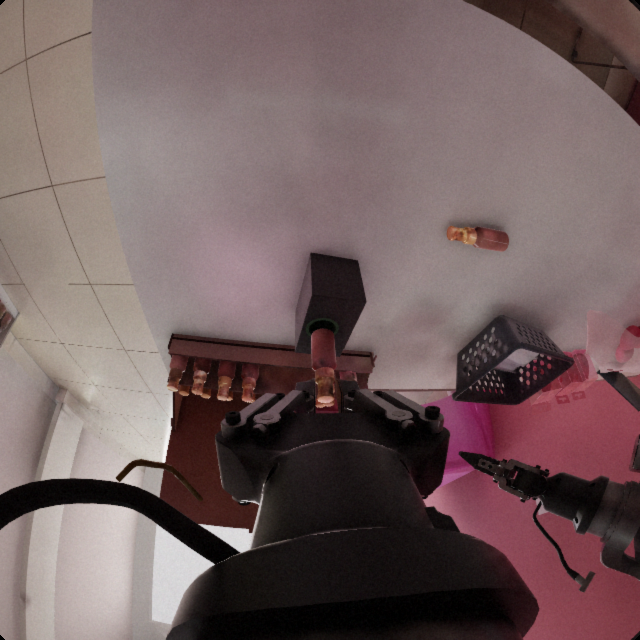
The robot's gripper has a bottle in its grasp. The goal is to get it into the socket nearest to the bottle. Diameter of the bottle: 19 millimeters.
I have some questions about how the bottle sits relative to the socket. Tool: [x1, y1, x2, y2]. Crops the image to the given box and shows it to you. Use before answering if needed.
[260, 290, 390, 420]
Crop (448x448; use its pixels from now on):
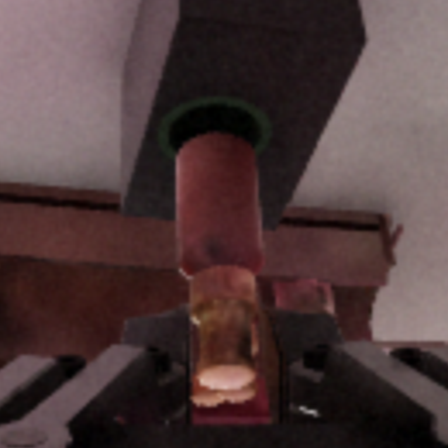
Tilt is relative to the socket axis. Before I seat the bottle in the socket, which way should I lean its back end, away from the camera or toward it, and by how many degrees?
Toward the camera, by 3 degrees.
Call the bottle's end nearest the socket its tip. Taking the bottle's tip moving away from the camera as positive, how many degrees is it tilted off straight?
-3°
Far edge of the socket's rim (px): (216, 163)
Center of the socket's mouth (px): (214, 135)
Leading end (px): (215, 153)
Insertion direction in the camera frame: [-0.04, -0.75, 0.66]
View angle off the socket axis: 51°
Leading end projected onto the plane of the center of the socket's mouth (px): (214, 140)
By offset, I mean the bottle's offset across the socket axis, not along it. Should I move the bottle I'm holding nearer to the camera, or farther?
I should move it nearer.
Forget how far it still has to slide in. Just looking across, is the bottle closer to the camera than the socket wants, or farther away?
farther away
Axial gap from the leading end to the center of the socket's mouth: 4.0 mm
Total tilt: 3°
